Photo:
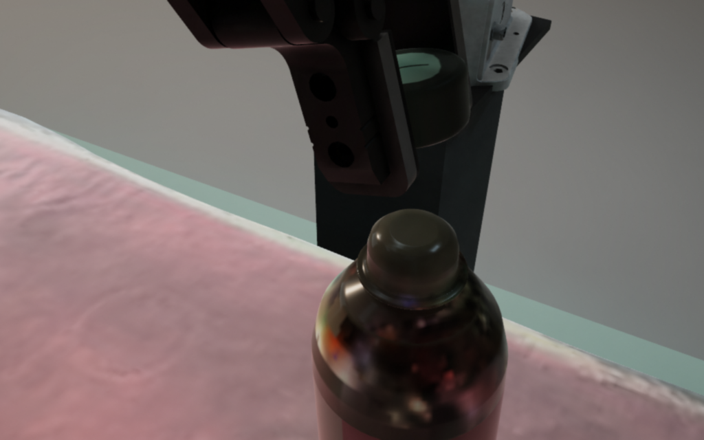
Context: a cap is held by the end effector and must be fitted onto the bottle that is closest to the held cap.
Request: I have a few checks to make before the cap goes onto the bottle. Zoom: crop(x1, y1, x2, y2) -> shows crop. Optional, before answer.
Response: crop(260, 0, 580, 320)
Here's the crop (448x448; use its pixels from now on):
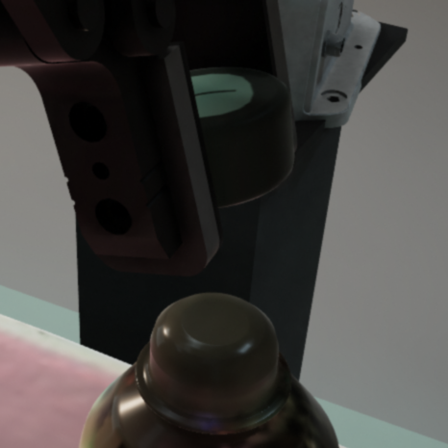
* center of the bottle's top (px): (215, 321)
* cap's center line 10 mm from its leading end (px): (206, 123)
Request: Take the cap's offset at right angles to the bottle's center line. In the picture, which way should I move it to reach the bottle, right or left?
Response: right
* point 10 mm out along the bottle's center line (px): (219, 282)
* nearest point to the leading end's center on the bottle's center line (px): (227, 181)
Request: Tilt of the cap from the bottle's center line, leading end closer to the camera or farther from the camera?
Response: closer
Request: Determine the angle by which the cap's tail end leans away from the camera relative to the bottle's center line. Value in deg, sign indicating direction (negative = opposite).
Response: +5
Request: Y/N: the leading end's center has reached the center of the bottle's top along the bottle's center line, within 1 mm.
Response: no
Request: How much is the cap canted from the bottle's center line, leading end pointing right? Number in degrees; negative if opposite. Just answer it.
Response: +8
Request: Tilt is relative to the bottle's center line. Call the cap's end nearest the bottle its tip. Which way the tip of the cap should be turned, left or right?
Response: It should be turned to the left.
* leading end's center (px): (211, 174)
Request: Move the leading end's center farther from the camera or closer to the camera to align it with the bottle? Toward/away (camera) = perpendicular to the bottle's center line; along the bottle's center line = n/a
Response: closer
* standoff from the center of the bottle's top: 33 mm
